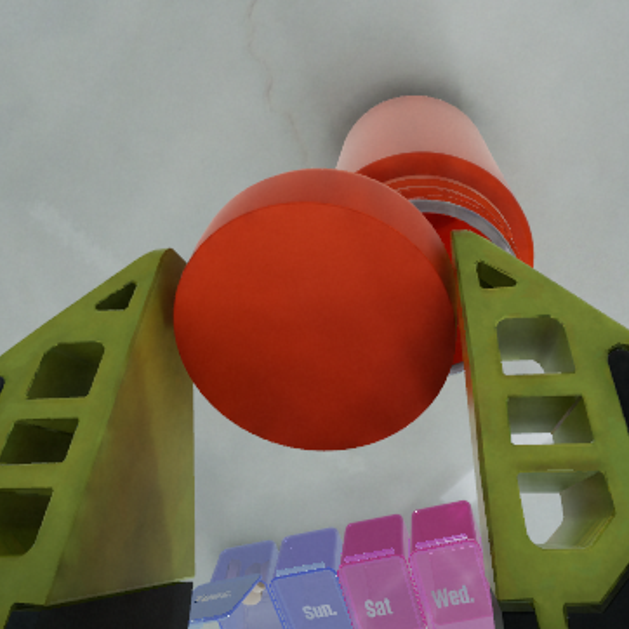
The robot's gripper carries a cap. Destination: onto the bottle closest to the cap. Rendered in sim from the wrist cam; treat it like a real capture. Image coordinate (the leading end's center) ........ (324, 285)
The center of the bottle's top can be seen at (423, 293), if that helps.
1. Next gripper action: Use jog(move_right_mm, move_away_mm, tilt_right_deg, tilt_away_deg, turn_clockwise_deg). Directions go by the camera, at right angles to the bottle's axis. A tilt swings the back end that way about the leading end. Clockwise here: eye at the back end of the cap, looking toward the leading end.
jog(20.5, 3.7, 1, -3, 0)
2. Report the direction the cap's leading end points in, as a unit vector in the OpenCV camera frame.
[0.10, -0.33, 0.94]
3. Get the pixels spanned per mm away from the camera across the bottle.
4.3
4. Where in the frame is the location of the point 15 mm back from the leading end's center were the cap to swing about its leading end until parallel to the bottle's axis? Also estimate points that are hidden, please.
(315, 320)
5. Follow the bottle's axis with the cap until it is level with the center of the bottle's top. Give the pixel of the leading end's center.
(328, 269)
